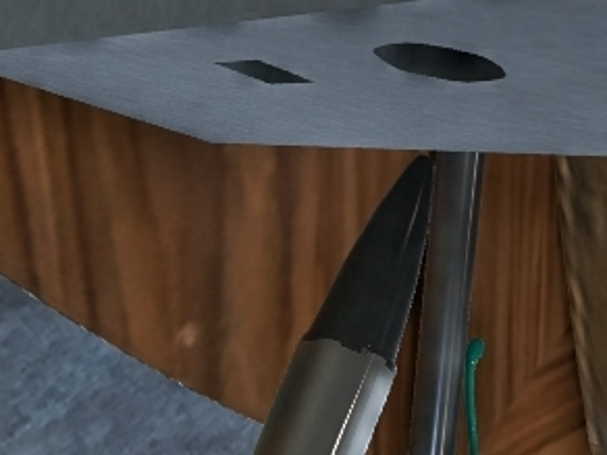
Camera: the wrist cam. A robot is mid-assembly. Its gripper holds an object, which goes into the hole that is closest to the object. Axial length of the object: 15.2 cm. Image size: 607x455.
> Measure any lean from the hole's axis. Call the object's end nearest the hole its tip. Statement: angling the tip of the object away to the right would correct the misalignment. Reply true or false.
false
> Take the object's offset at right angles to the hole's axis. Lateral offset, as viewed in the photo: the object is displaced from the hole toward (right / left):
Right
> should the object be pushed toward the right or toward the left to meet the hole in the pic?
toward the left
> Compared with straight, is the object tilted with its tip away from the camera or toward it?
It's tilted with its tip away from the camera.
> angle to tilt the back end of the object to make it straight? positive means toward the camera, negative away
-12°
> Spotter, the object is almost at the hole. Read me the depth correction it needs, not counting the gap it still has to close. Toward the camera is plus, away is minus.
-2 mm
